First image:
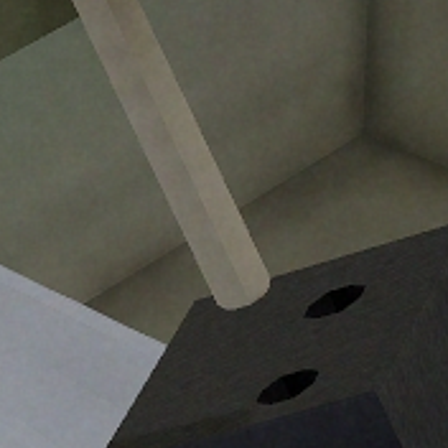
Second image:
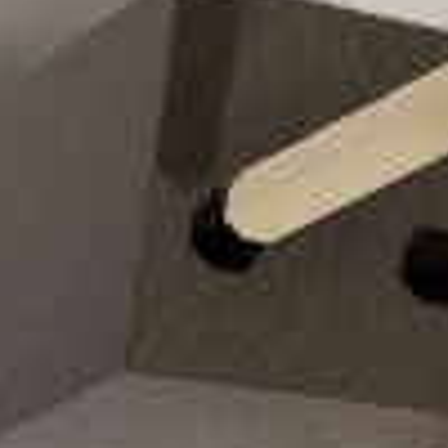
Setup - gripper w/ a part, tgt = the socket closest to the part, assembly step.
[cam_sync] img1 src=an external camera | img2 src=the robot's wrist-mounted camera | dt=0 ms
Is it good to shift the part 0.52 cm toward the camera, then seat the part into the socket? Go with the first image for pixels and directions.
Not yet. That move goes the wrong way. Swing the part's tail end 4° toward the camera, pivoting on its leading end. Shift the part 0.52 cm away from the camera. Then guide it straight in.
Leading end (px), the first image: [247, 299]
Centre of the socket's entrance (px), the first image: [287, 386]
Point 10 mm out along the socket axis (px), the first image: [250, 310]
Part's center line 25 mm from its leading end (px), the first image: [150, 95]
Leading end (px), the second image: [250, 210]
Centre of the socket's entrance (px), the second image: [229, 231]
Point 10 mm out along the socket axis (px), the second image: [285, 200]
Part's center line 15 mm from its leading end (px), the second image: [352, 157]
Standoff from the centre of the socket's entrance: 1.31 cm
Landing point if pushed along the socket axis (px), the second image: [177, 251]
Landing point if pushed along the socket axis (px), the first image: [296, 401]
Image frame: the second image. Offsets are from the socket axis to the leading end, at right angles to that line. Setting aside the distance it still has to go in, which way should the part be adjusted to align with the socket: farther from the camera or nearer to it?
Farther
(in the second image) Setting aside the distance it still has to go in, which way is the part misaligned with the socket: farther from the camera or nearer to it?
Nearer
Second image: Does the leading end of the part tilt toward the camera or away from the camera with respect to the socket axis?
Toward
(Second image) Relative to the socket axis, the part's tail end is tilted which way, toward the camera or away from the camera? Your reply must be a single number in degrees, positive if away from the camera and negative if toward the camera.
4
